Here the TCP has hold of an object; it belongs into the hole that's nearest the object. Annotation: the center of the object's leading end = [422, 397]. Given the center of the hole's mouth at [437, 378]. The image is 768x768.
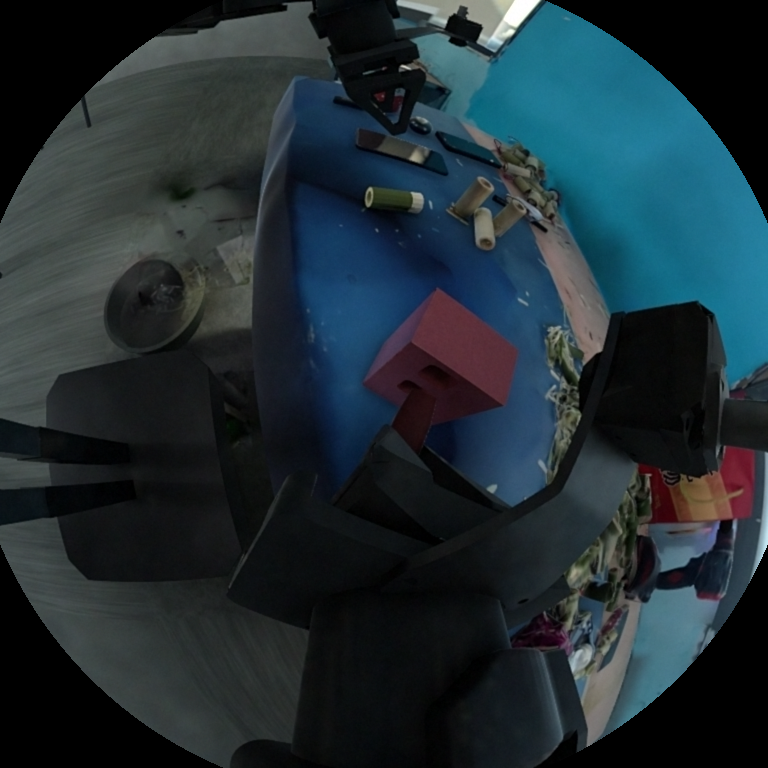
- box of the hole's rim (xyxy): [415, 362, 461, 391]

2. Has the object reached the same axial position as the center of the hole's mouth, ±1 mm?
no
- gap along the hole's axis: 14.8 mm
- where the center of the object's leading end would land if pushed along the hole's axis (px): [430, 376]
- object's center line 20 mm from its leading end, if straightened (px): [409, 427]

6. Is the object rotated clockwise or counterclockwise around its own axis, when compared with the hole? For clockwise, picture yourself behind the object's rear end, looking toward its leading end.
counterclockwise

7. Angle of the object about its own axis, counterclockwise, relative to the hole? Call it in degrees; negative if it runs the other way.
14

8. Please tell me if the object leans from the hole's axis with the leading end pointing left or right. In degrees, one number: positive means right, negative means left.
-1

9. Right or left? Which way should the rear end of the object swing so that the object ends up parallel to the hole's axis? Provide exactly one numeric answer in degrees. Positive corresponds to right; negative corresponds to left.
-1

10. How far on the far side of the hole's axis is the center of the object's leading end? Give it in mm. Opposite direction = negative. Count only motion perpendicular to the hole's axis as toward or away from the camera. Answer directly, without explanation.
1.5
